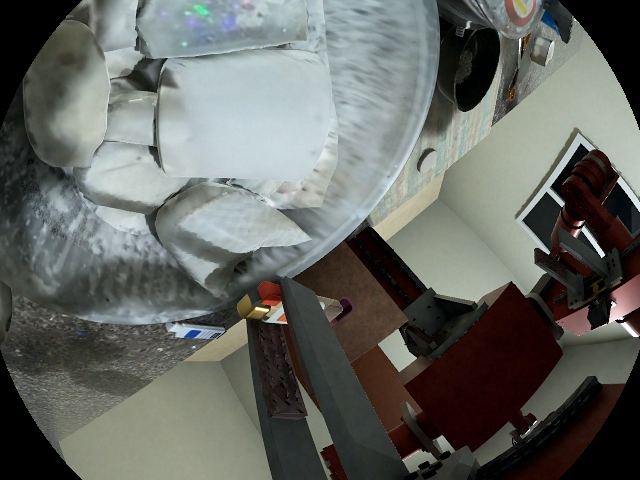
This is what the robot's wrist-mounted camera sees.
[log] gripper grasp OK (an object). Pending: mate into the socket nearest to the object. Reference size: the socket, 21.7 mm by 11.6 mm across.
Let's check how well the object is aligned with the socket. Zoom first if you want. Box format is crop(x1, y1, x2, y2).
crop(270, 240, 410, 380)
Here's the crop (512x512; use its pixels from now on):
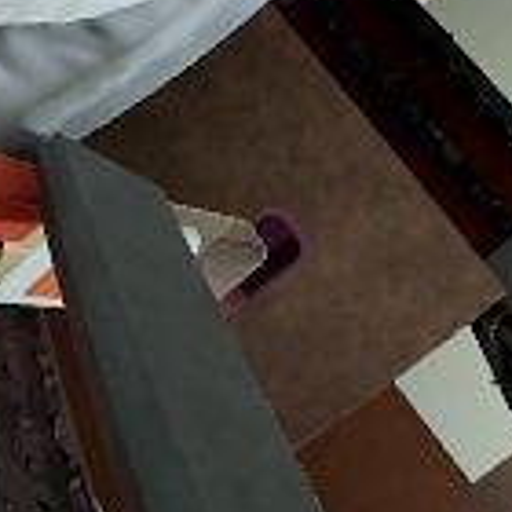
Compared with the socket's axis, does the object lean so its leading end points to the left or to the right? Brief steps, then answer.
Leading end at (224, 268)
50 mm back along its center line: (45, 241)
If it were straight, that would be at (121, 242)
The difference has a component of 81.4 px to the left
At about 6.69 px/mm, that's 81.4 / 6.69 = 12.2 mm
Its back end leans asin(12.2 / 50) = 14° that way, so its leading end points to the right
Answer: Right
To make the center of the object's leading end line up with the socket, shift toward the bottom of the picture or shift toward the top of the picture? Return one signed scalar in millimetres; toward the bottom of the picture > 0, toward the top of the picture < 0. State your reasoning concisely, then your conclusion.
Leading end at (224, 268), socket at (249, 261)
Gap along the axis ≈ 18.6 mm
Pushed straight in, it lands at (249, 273)
Its miss has a component of 12.7 px toward the bottom of the picture
Scale that way ≈ 4.75 px/mm
Offset = 12.7 / 4.75 = 2.7 mm
Answer: -2.7
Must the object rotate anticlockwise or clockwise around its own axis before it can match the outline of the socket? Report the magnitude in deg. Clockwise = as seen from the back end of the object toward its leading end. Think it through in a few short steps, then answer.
Across its leading end, its midline runs from (212, 249) to (237, 287)
Matched to the socket, that would run from (212, 249) to (237, 287)
So it's rolled about 0°
Answer: 0°
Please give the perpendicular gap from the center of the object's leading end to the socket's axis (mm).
2.7
